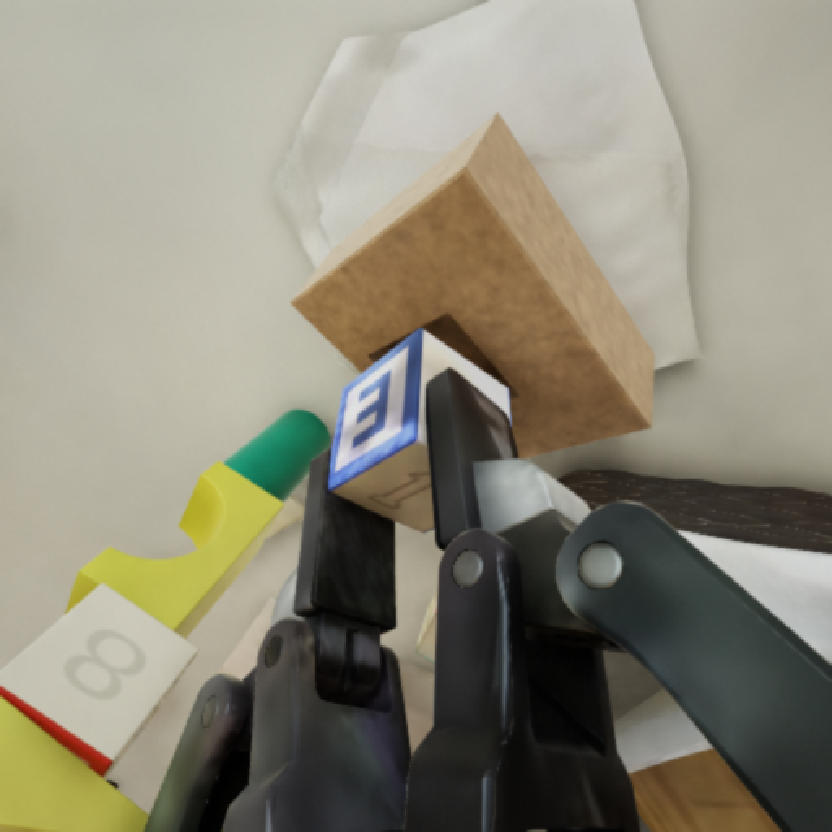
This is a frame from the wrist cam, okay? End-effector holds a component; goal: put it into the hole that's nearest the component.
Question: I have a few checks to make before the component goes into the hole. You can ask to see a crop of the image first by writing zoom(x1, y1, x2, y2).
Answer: zoom(220, 180, 590, 550)
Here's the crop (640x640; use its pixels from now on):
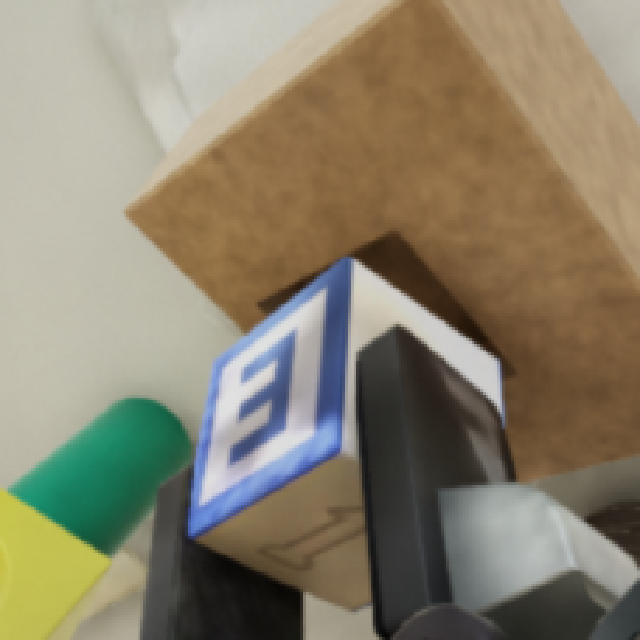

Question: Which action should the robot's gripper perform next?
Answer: Tilt the component's back end 16° to the left, pivoting on its leading end. Turn it 5° clockwise, as seen from its back end. Move the component 3 mm to the right and 7 mm further from the camera. Then push it straight in.

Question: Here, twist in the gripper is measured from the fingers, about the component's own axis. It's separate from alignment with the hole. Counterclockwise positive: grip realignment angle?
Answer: -6°

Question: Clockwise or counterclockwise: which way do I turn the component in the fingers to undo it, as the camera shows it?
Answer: clockwise

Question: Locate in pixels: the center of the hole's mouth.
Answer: (383, 338)

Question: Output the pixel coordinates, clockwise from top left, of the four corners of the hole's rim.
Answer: (255, 304), (395, 228), (519, 374), (374, 424)

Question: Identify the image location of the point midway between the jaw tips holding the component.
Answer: (322, 437)

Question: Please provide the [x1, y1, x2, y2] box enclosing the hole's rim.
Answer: [255, 228, 519, 424]

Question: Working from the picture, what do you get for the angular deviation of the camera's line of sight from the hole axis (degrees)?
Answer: 47

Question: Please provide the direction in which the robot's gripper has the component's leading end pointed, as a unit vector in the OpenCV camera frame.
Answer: [0.05, -0.80, 0.60]

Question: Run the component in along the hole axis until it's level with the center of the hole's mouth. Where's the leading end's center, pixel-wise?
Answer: (380, 303)

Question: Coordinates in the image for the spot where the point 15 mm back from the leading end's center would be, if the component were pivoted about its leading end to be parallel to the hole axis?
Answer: (320, 437)
